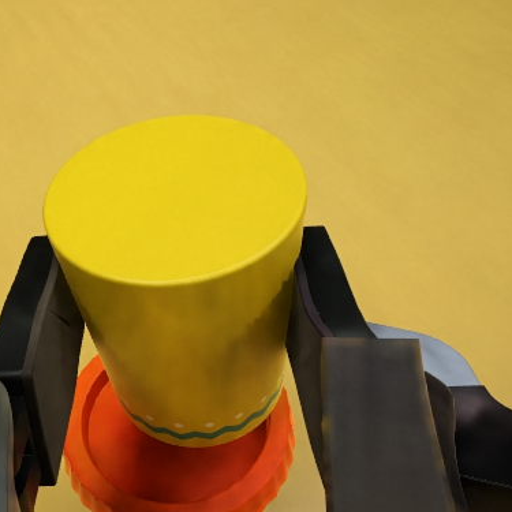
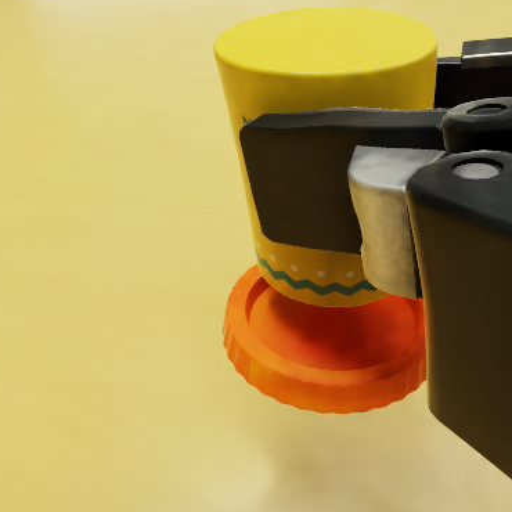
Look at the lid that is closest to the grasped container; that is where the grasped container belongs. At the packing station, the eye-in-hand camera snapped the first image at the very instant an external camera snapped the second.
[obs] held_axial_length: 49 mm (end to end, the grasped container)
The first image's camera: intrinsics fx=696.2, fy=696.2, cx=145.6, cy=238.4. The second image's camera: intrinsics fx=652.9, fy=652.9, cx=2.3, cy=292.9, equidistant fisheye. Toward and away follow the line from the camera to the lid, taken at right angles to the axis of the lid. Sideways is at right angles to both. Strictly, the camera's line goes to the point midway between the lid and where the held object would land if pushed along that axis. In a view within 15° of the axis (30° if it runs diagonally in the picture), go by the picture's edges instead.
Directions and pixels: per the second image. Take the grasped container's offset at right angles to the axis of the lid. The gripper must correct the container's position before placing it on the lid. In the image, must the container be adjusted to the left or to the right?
To the right

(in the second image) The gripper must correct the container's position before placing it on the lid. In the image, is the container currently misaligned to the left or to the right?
To the left

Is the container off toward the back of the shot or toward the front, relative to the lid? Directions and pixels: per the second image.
Toward the back
